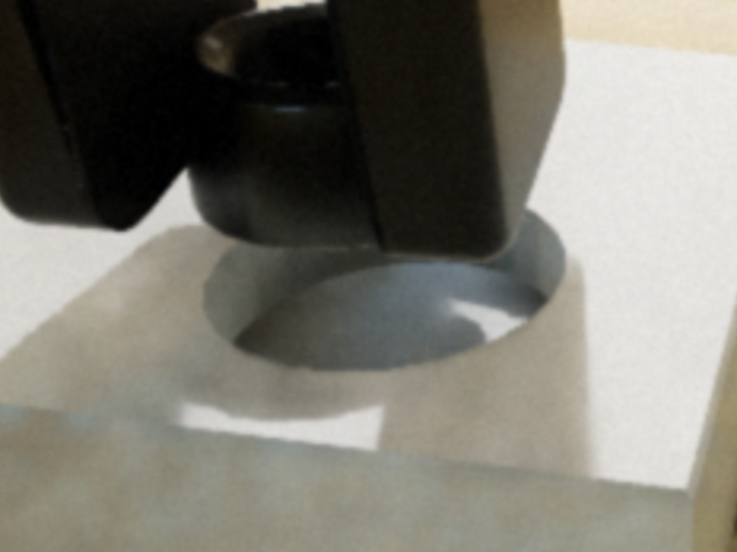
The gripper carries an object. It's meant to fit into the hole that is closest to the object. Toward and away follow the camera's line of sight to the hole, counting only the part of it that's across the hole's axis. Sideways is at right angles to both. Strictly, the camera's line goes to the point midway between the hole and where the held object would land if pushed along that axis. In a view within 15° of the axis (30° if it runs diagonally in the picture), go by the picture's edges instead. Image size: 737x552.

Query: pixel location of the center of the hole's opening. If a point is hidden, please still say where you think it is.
[394, 265]
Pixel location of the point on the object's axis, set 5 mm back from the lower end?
[341, 124]
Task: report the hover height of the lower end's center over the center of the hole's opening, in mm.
3.3 mm
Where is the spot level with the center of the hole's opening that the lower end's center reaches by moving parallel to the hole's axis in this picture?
[349, 222]
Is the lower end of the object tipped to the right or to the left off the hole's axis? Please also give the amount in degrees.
0°
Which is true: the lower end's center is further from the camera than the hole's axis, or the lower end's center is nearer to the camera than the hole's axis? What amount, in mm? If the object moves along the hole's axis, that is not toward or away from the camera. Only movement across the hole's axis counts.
Further, 7.1 mm
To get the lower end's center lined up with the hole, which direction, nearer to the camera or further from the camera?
Nearer
